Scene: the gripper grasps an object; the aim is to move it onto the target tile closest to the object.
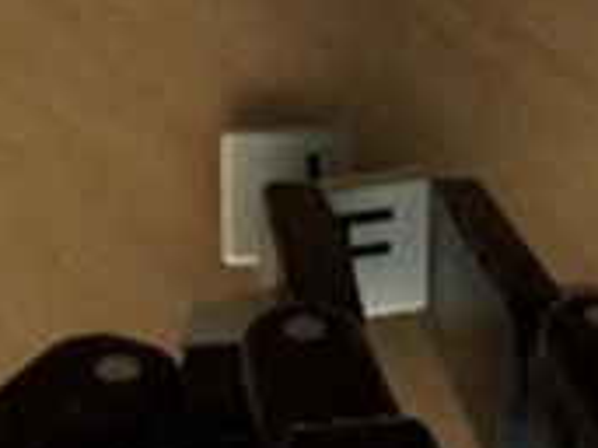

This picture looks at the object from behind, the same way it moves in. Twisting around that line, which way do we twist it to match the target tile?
Clockwise.
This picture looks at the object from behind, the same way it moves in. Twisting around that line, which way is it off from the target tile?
Counterclockwise.
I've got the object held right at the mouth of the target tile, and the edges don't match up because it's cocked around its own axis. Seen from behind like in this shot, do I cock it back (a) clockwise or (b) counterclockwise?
a
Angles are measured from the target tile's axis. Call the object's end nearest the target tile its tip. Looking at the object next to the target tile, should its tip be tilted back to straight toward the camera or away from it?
Its tip should be tilted back toward the camera.
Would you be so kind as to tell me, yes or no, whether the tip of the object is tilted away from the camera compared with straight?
Yes
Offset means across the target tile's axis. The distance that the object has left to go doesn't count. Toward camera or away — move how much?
7 mm toward the camera.
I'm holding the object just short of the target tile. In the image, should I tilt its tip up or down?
Down
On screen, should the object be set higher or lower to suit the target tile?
higher
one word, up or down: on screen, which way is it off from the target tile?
down
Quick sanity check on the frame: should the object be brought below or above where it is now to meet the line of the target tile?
Above
